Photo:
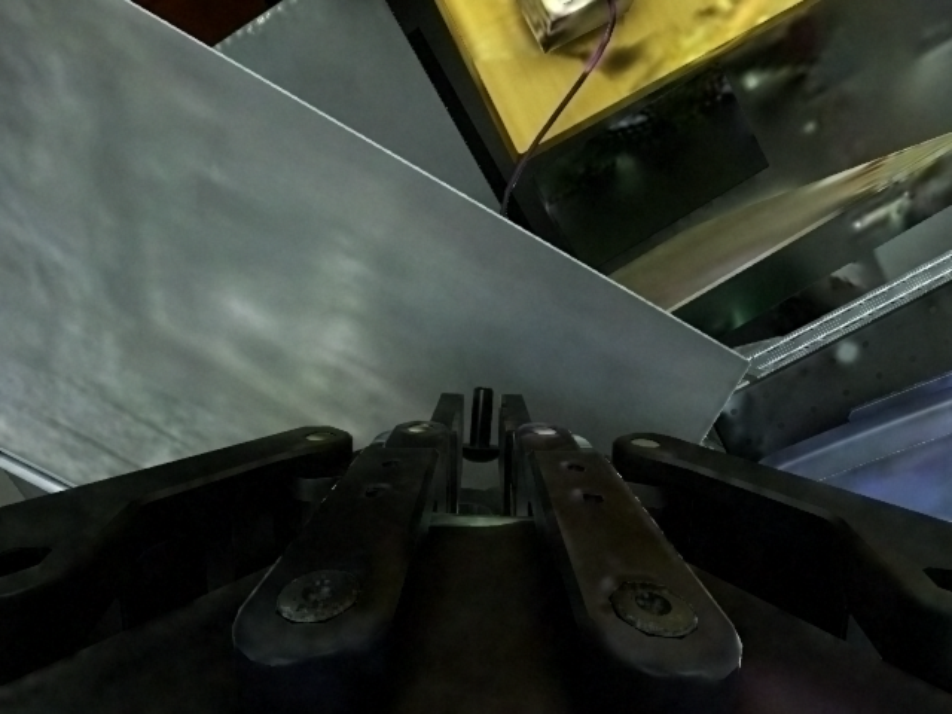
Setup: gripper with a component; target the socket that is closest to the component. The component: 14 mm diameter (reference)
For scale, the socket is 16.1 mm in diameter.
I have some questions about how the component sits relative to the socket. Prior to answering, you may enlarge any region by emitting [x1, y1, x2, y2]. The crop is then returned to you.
[370, 350, 570, 550]
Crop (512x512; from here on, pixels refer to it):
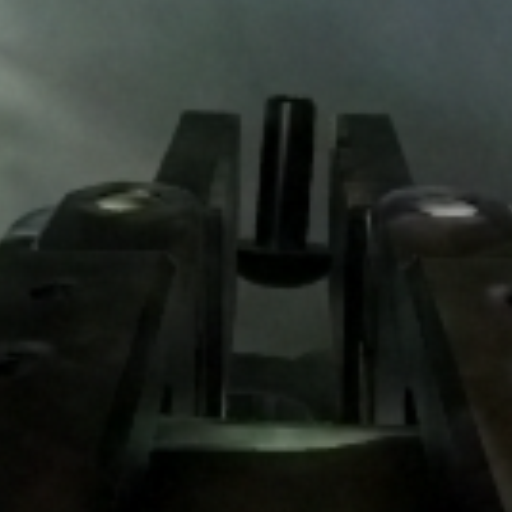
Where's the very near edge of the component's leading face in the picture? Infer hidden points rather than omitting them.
(277, 293)
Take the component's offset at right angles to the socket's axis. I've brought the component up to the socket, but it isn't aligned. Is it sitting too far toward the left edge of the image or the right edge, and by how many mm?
The right edge, 2.3 mm
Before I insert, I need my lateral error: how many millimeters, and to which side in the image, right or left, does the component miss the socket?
2.3 mm, right
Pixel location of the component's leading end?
(277, 284)
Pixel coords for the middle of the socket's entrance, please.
(246, 423)
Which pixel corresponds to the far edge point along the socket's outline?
(249, 393)
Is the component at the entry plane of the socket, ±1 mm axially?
no
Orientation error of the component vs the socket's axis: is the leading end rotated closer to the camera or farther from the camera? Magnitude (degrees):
closer, 10°
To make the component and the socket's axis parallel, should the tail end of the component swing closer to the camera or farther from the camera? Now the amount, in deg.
closer, 10°
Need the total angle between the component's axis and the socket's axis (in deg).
10°
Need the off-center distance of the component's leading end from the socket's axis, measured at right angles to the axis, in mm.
2.3 mm
